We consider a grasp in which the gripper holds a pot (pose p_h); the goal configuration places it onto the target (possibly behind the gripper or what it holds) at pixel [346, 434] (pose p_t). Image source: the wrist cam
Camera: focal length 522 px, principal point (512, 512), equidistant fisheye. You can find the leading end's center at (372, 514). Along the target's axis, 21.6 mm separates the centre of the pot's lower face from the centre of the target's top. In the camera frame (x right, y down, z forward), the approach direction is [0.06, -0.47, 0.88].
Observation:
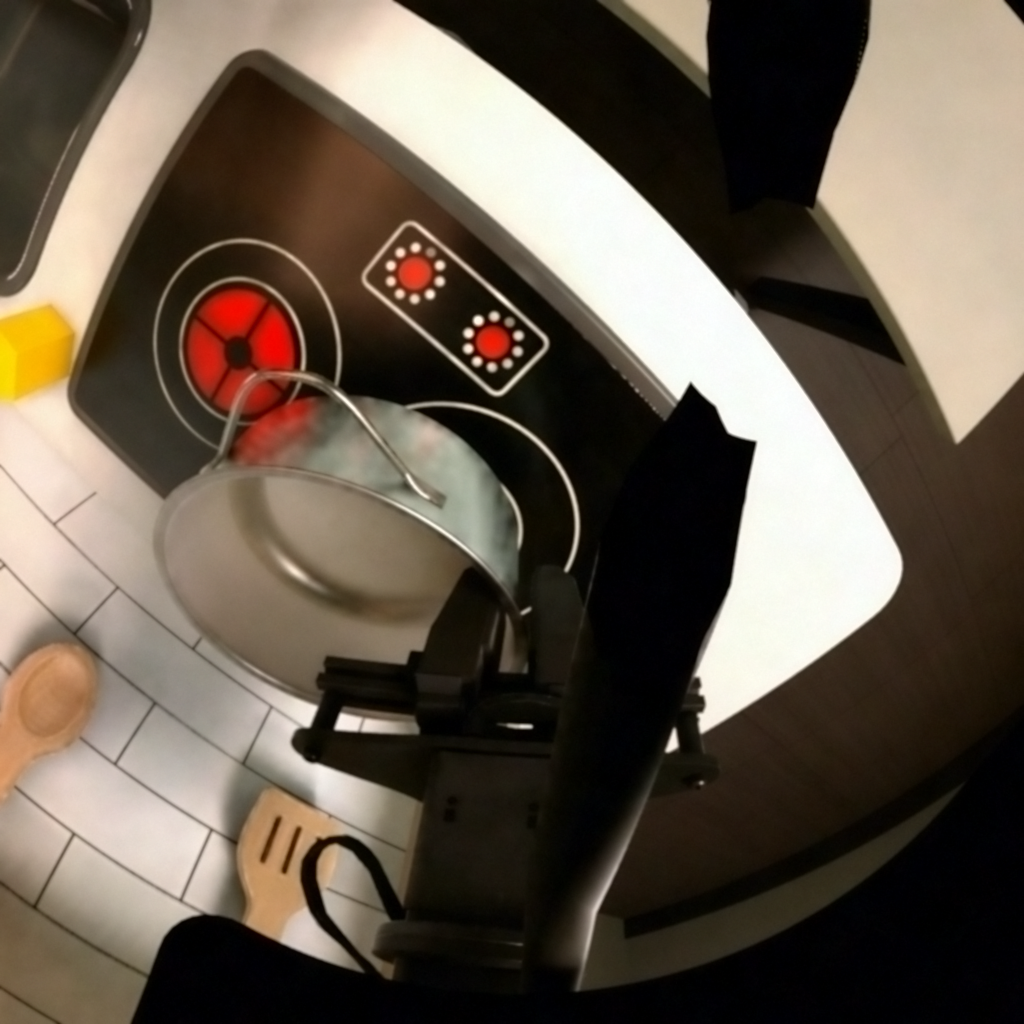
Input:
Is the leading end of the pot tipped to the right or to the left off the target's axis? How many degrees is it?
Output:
right, 2 degrees
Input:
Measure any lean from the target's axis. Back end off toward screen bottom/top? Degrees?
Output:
Toward screen bottom, 13°
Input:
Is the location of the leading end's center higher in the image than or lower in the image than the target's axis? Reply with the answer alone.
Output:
lower
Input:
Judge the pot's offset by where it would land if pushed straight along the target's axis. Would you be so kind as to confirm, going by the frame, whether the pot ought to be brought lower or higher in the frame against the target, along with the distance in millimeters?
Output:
Higher, 23.0 mm
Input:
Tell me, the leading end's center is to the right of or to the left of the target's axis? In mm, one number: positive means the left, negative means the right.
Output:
-14.6
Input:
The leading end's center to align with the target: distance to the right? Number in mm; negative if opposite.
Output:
-14.6
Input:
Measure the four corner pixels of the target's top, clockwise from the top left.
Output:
(243, 61), (737, 501), (457, 709), (71, 400)
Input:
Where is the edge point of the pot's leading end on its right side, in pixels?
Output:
(504, 521)
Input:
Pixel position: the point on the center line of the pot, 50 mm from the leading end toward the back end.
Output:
(328, 624)
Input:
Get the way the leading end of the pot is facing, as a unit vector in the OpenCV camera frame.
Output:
[0.09, -0.66, 0.75]
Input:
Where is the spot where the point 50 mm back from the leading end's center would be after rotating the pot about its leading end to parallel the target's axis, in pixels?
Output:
(324, 598)
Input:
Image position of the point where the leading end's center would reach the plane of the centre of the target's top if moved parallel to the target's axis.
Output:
(388, 488)
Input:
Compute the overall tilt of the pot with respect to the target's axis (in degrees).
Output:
13 degrees
